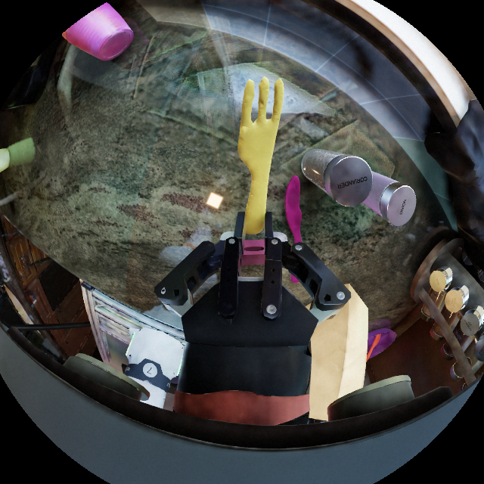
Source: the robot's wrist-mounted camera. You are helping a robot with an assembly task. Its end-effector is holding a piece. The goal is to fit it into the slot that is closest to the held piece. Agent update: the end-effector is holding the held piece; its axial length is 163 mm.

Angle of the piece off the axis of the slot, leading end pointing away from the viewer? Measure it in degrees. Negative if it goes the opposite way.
2
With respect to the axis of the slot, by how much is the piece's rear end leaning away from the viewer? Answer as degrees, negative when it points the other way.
-2
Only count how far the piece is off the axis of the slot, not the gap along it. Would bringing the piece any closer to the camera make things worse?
No
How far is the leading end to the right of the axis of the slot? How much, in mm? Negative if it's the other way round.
-4
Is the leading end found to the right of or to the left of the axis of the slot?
left
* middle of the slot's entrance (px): (254, 248)
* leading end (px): (252, 233)
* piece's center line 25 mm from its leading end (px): (253, 222)
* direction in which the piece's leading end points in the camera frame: [0.01, 0.42, 0.91]
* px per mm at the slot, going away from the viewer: 0.8
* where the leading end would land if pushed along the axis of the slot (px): (251, 240)
